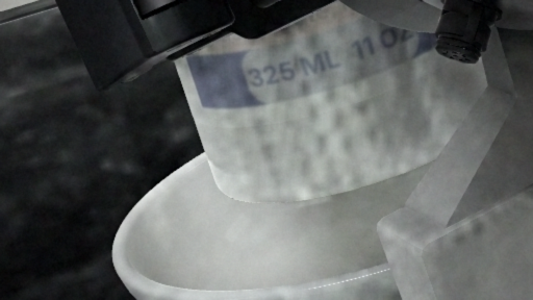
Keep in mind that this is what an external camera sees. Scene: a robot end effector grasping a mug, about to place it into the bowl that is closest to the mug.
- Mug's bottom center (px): (361, 141)
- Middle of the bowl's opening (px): (363, 168)
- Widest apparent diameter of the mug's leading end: 302 px
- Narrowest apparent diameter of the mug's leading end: 86 px
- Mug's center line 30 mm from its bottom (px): (328, 38)
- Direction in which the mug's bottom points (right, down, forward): [0.30, 0.91, 0.28]
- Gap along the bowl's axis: 4 mm
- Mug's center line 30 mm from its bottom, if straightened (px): (329, 39)

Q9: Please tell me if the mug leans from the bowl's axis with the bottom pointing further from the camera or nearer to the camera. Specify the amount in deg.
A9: Nearer, 2°

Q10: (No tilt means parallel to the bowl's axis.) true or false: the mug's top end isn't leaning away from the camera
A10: false

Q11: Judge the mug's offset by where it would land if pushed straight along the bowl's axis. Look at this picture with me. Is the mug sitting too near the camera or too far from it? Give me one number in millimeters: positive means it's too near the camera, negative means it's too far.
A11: -10 mm

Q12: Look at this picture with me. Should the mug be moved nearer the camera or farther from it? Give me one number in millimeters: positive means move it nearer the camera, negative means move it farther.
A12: +10 mm
